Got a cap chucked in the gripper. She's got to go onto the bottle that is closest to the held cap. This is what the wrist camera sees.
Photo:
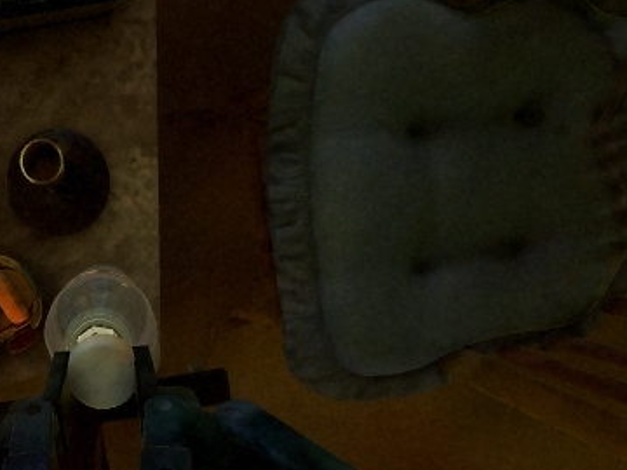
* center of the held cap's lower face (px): x=102, y=366
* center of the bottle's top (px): x=99, y=354
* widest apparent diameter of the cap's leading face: 70 px
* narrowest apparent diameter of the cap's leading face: 64 px
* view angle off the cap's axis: 23 degrees
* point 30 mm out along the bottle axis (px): x=97, y=376
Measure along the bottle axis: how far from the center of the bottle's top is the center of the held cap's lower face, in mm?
Unclear from this far: probably 3 to 22 mm. A closer look would help.
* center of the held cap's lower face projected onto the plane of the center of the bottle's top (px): x=103, y=355
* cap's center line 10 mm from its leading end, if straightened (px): x=102, y=374
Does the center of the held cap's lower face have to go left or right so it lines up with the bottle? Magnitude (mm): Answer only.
left, 1.7 mm
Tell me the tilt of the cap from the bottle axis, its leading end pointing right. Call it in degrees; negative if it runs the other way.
0
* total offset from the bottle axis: 1.8 mm
